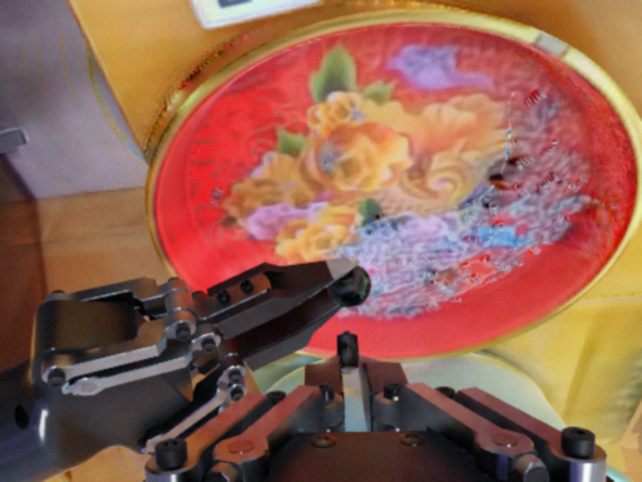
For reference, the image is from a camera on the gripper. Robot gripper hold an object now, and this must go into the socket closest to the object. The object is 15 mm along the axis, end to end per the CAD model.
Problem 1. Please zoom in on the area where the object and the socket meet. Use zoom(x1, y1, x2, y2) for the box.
zoom(260, 270, 400, 410)
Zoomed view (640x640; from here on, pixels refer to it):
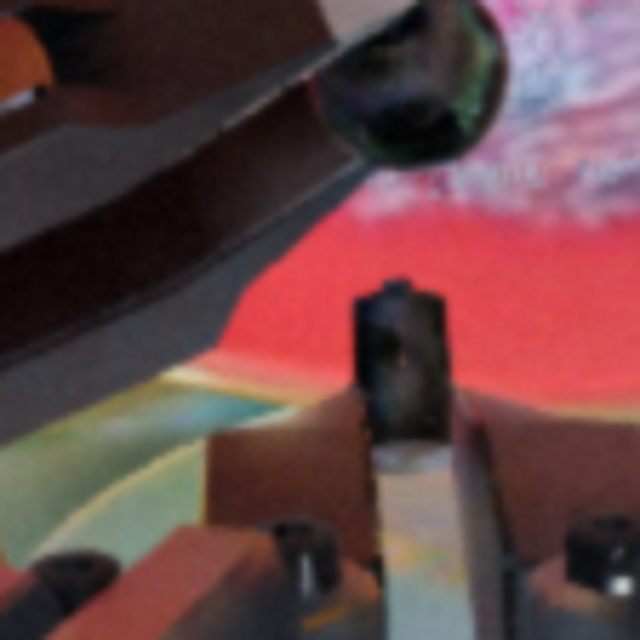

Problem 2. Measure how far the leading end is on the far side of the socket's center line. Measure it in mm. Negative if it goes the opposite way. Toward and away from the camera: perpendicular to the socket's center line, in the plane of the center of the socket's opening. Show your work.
Leading end at (397, 281), socket at (412, 133)
Gap along the axis ≈ 15.6 mm
Pushed straight in, it lands at (393, 132)
Its miss has a component of 1.6 px toward the camera
Scale that way ≈ 6.68 px/mm
Offset = 1.6 / 6.68 = 0.2 mm
Final answer: -0.2

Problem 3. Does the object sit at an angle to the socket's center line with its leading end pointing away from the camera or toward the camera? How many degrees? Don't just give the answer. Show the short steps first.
Leading end at (397, 281)
10 mm back along its center line: (403, 395)
If it were straight, that would be at (400, 384)
The difference has a component of 14.0 px away from the camera
At about 6.31 px/mm, that's 14.0 / 6.31 = 2.2 mm
Its rear end leans asin(2.2 / 10) = 13° that way, so its leading end points toward the camera
Final answer: 13° toward
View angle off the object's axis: 70°
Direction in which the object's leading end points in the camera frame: [-0.03, -0.88, 0.48]
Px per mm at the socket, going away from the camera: 6.7
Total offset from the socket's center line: 1.7 mm
